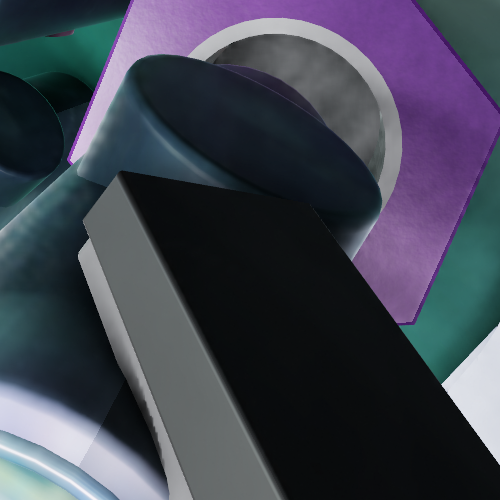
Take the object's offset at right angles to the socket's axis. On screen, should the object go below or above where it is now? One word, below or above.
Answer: above
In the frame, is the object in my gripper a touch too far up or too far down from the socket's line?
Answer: down
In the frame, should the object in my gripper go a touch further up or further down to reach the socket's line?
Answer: up
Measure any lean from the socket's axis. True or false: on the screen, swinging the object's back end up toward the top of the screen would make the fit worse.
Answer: False
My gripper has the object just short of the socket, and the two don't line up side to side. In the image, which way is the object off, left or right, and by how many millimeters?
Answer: Left, 8.7 mm
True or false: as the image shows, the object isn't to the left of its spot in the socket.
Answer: False
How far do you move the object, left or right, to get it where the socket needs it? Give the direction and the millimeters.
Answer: 8.7 mm right
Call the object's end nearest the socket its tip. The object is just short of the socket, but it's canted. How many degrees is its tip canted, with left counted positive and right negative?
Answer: -2.5°
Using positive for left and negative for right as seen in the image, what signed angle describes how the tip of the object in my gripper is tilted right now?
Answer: -2.5°
